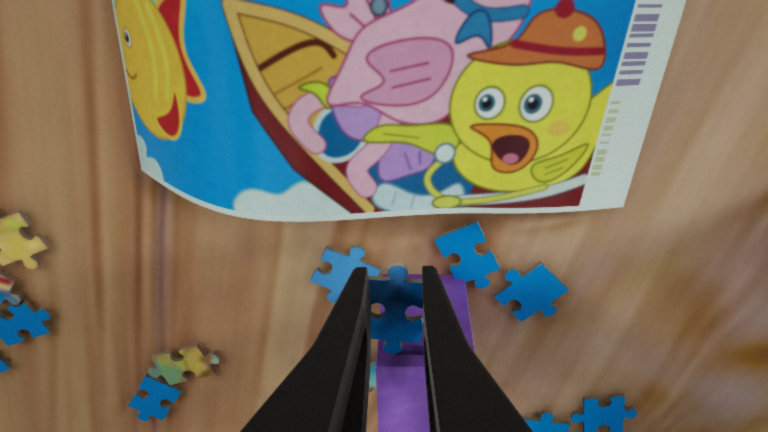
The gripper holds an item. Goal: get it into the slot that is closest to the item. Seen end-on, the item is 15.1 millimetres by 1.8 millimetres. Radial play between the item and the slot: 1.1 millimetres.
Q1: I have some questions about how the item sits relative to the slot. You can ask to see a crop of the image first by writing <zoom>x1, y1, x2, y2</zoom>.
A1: <zoom>280, 200, 490, 410</zoom>
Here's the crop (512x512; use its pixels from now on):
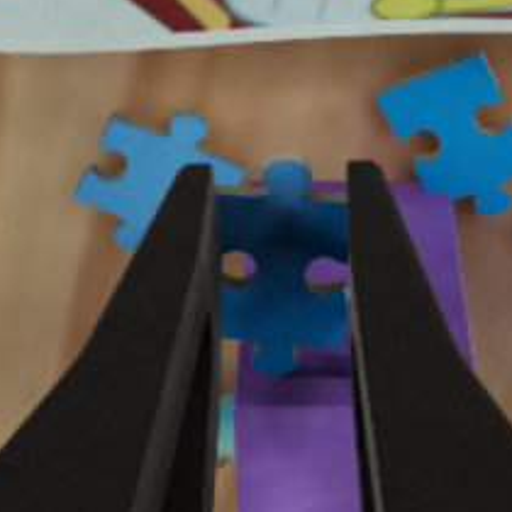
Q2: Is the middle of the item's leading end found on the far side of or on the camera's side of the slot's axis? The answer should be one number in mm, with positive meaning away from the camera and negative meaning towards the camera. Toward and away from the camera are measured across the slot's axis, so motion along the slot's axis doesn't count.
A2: -2.9
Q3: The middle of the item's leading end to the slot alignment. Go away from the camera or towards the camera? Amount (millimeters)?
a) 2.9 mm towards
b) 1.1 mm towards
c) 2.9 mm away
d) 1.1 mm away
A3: c
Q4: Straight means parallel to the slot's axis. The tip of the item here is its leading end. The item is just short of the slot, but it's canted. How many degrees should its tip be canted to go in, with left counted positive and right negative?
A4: -4°
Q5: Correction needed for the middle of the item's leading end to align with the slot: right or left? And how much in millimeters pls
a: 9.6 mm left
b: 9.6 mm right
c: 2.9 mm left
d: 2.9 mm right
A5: b
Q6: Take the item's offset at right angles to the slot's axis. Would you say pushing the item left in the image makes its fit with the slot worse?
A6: Yes
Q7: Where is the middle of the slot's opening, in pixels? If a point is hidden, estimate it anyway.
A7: x=356, y=365
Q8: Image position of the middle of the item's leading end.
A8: x=274, y=369
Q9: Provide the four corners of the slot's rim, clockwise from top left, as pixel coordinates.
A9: x=283, y=353, x=429, y=354, x=432, y=378, x=282, y=376
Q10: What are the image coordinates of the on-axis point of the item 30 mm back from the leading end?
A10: x=288, y=156
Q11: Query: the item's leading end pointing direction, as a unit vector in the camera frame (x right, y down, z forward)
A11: [-0.04, 0.86, 0.51]
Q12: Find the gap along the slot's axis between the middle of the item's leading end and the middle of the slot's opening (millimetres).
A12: 2.0 mm
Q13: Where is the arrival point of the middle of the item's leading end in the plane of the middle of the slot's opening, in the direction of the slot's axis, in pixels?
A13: x=274, y=382
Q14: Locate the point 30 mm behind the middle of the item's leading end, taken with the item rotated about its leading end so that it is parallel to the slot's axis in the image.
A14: x=269, y=153
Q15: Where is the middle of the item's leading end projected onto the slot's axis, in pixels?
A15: x=356, y=352
